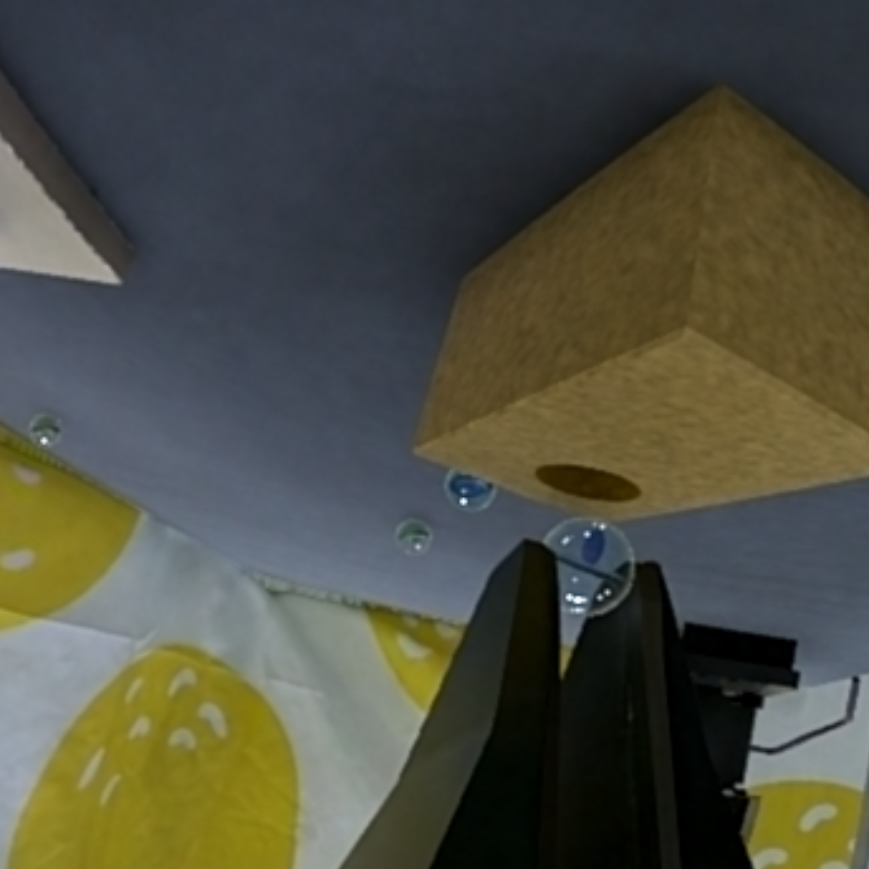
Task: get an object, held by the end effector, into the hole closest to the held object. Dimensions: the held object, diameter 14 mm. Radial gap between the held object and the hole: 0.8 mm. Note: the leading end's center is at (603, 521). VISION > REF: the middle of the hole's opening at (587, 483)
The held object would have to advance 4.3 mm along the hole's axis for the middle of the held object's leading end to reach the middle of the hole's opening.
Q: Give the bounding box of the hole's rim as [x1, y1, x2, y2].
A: [534, 463, 641, 501]

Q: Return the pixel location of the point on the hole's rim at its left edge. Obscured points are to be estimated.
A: (533, 473)

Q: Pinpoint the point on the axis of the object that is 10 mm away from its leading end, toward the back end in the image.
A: (577, 585)

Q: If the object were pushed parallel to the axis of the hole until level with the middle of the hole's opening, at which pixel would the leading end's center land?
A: (608, 493)

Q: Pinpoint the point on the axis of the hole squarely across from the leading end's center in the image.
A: (581, 512)

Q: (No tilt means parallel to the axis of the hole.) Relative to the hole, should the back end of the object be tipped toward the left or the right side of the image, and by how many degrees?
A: Toward the right side, 9.8 degrees

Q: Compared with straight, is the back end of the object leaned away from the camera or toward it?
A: Away from the camera

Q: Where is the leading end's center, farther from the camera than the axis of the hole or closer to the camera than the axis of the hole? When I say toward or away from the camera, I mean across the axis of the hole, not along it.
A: Farther
